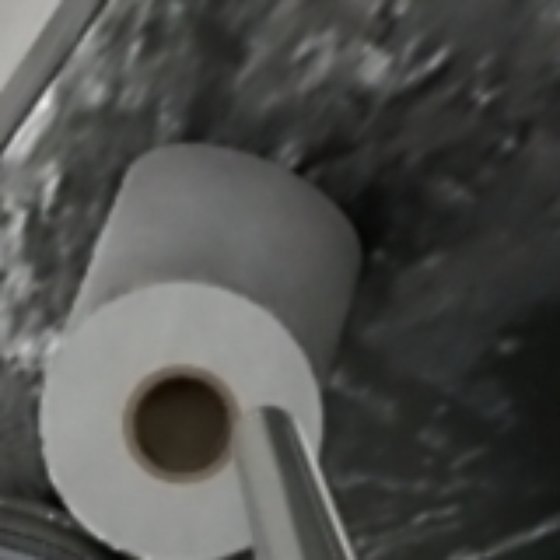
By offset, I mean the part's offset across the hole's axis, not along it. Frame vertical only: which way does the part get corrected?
Toward the top
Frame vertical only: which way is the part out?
Toward the bottom
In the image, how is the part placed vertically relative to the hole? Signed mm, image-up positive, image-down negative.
-1 mm
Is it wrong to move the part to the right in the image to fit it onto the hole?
Yes
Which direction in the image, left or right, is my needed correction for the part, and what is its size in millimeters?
Left, 10 mm
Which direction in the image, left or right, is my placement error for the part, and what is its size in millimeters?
Right, 10 mm
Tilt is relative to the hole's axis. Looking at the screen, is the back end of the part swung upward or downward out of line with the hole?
downward
